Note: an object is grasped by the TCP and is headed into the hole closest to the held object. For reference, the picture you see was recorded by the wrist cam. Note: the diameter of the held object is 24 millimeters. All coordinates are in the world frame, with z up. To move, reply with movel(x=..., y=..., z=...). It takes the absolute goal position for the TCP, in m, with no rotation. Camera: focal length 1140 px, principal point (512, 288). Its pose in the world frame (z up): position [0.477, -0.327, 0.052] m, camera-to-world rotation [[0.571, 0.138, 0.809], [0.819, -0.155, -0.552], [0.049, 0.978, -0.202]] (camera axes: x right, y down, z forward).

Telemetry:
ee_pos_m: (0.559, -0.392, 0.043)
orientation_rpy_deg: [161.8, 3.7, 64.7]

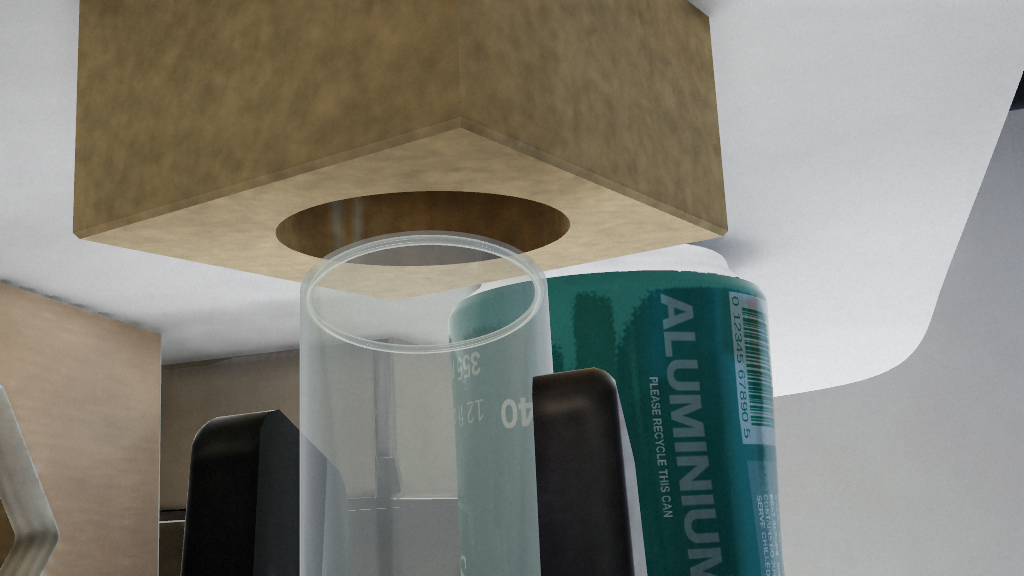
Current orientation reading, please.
[161.8, 3.7, 64.7]
